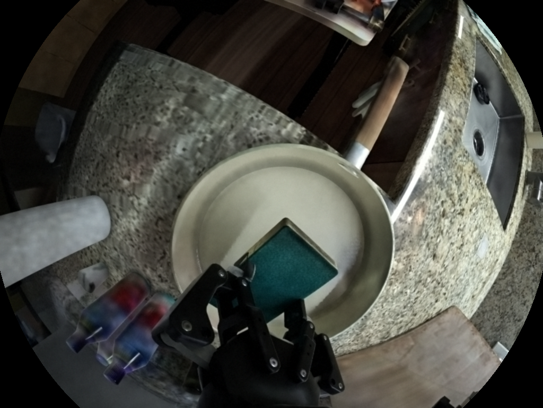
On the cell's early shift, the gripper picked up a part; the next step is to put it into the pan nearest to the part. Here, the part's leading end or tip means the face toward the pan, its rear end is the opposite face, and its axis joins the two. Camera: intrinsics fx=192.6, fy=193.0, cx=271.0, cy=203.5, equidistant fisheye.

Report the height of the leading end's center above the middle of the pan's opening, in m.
0.031 m

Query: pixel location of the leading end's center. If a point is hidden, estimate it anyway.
(270, 276)

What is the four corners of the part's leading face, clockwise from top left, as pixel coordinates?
(209, 285), (283, 214), (338, 261), (261, 317)

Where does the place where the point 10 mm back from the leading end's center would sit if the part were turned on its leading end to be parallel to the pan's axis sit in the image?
(270, 282)

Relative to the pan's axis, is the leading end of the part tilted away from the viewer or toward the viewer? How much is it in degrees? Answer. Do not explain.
toward, 10°

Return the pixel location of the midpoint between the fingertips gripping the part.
(270, 276)

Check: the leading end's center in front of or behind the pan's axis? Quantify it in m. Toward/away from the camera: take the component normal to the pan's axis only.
in front, 0.014 m

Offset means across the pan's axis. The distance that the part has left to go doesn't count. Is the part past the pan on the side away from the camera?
No

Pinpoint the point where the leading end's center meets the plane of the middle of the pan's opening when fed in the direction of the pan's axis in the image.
(271, 263)

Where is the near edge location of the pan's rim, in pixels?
(281, 146)

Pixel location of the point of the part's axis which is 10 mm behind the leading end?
(270, 283)

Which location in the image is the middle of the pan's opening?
(284, 273)

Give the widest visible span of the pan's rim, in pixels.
221 px

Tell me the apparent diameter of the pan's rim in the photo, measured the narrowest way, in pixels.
200 px

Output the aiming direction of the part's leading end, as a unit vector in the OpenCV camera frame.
[0.01, -0.33, 0.95]
